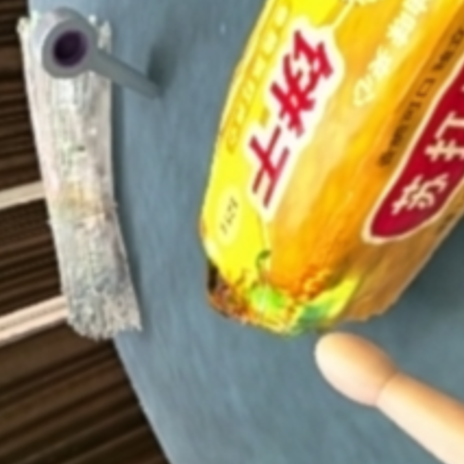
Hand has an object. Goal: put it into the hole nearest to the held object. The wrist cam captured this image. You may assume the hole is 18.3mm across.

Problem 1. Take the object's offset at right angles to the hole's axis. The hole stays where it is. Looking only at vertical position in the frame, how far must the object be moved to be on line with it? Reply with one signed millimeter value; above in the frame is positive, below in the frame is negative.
+5.1 mm
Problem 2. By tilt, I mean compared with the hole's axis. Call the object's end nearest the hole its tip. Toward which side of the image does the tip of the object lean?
Left
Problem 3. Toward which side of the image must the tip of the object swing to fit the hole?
Right
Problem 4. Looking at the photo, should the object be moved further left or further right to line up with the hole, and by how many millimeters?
Further right, 2.8 mm
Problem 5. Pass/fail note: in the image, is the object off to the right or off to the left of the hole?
Off to the left
